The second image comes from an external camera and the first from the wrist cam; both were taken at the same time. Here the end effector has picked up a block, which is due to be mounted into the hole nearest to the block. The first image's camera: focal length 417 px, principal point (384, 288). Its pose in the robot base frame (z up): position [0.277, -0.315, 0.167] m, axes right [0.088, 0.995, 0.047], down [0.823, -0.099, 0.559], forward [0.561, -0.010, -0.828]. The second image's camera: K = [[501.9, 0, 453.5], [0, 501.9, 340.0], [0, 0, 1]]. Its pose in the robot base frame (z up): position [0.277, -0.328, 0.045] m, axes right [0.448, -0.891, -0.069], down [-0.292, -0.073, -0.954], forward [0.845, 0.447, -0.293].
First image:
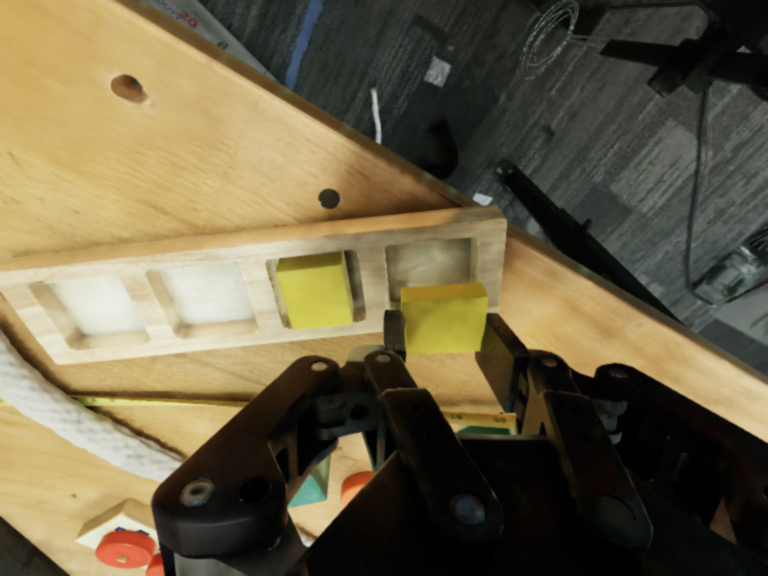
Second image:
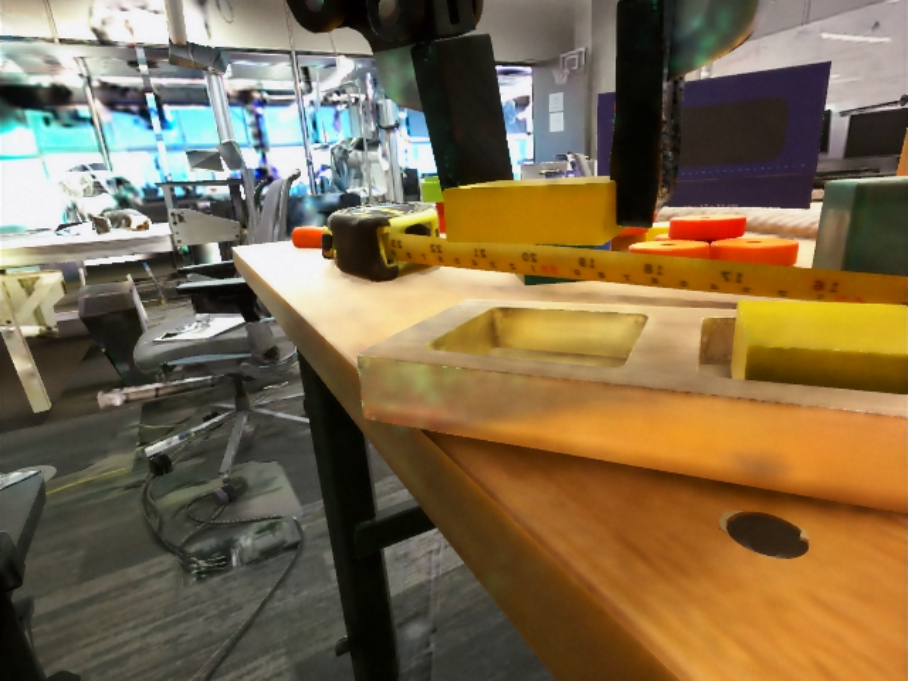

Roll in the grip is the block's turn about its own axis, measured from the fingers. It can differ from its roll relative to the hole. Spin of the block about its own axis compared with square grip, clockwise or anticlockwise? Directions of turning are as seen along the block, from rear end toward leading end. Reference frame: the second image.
anticlockwise

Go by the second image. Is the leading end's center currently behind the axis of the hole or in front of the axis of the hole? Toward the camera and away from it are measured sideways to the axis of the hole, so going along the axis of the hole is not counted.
behind

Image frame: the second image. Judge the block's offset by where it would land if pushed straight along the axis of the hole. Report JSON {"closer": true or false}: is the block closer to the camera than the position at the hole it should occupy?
{"closer": false}

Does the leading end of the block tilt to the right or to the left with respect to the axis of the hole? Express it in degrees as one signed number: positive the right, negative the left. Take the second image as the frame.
-1

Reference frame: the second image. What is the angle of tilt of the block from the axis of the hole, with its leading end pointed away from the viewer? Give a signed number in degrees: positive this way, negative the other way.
+3

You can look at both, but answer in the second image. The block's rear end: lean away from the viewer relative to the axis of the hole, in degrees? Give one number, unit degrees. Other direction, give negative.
-3

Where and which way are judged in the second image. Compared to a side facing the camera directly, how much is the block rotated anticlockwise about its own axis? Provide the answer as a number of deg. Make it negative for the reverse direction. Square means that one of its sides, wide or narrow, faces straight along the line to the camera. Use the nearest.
-19

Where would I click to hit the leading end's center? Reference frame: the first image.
(440, 312)

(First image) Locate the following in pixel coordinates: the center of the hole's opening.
(431, 279)

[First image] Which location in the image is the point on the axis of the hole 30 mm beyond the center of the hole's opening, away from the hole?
(443, 322)

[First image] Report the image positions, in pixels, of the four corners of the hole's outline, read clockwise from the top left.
(383, 245), (478, 236), (474, 309), (390, 318)

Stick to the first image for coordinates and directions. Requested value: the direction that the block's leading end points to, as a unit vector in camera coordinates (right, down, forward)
[-0.02, -0.53, 0.85]

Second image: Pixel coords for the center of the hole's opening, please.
(543, 331)

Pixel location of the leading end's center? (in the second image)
(542, 234)

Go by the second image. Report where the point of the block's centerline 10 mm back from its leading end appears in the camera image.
(542, 184)

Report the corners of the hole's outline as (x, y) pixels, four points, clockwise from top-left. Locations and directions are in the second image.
(420, 351), (493, 306), (650, 313), (622, 370)

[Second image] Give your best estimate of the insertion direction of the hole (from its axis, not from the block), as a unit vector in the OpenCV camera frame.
[0.07, 0.95, 0.29]

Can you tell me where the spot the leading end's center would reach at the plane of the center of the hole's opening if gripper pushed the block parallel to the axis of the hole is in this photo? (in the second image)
(543, 328)

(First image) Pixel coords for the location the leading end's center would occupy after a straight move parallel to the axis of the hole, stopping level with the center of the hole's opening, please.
(433, 283)

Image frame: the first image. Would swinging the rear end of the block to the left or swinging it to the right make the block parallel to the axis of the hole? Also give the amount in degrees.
1° right
